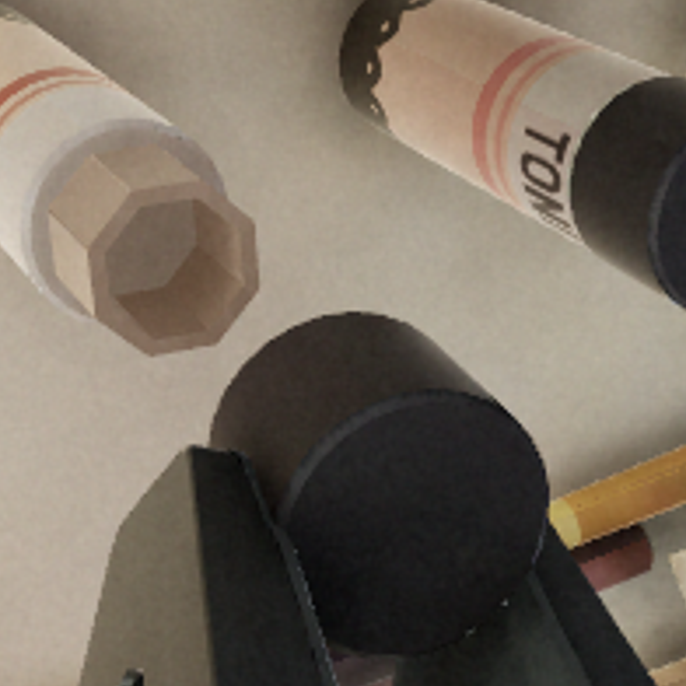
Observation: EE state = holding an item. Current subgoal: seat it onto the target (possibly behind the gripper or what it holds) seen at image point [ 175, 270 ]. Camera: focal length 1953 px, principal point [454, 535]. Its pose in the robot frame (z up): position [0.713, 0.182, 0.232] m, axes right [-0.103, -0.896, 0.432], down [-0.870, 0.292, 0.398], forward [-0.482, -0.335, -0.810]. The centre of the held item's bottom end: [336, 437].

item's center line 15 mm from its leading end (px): [412, 526]
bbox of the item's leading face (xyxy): [204, 307, 462, 560]
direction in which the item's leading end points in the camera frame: [-0.38, -0.43, 0.82]
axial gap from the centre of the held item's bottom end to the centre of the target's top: 27.5 mm
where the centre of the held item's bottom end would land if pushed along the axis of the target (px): [210, 320]
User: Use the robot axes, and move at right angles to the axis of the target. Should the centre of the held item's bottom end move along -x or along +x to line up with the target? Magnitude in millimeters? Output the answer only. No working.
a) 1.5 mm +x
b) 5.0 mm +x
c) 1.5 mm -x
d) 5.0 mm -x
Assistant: b
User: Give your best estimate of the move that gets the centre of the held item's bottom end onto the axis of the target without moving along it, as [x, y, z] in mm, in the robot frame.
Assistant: [5.0, 2.2, 0.0]
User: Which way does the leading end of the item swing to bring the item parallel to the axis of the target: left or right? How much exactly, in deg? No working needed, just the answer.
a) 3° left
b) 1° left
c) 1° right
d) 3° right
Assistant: a
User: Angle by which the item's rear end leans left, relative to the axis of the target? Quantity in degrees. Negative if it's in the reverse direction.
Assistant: 3
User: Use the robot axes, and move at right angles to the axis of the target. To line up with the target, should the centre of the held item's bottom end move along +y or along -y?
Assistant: +y
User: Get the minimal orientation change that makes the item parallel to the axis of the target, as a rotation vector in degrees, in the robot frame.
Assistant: [3, 1, 0]
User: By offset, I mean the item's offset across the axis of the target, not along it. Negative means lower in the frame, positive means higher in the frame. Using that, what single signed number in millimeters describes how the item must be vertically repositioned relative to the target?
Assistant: +4.7 mm
